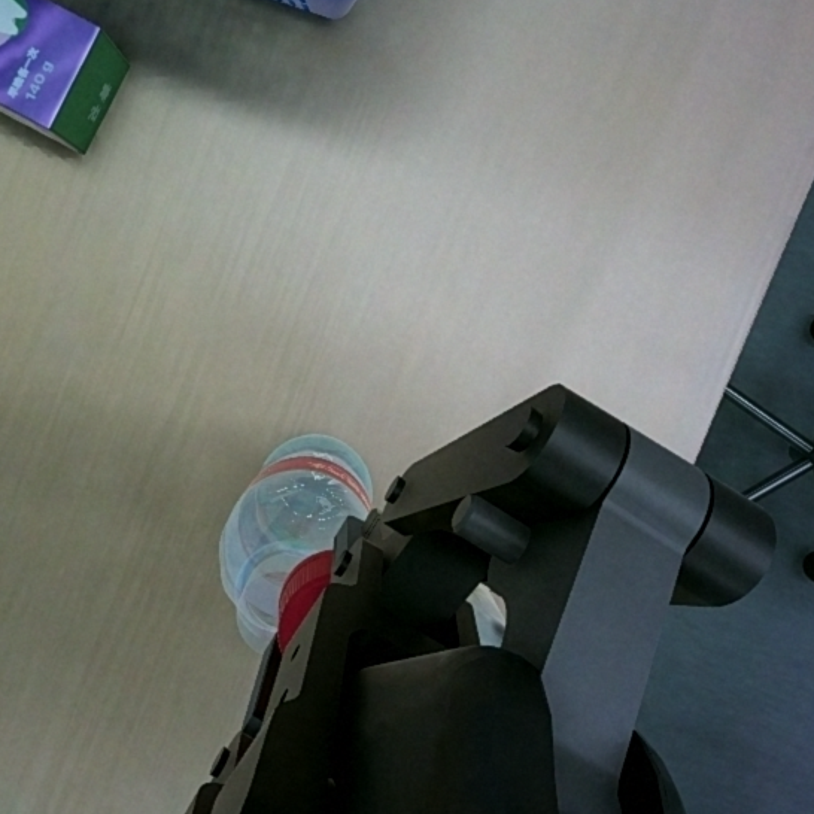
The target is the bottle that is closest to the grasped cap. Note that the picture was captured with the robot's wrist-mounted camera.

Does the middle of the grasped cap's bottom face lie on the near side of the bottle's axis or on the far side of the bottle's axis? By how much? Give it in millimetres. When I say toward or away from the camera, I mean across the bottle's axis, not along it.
Near side, 12.8 mm
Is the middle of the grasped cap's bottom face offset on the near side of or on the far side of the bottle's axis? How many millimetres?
Near side, 12.8 mm
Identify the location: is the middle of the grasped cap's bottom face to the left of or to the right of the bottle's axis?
Right
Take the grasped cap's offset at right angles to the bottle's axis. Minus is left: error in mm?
14.1 mm
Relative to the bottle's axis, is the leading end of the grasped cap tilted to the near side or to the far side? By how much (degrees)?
Near side, 1°
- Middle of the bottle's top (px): (286, 594)
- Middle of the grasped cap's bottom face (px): (336, 604)
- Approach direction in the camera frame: [0.01, -0.02, 1.00]
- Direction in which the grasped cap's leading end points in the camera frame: [-0.06, -0.06, 1.00]
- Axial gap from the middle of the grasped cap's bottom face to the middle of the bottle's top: 31.2 mm
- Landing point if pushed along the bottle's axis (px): (339, 561)
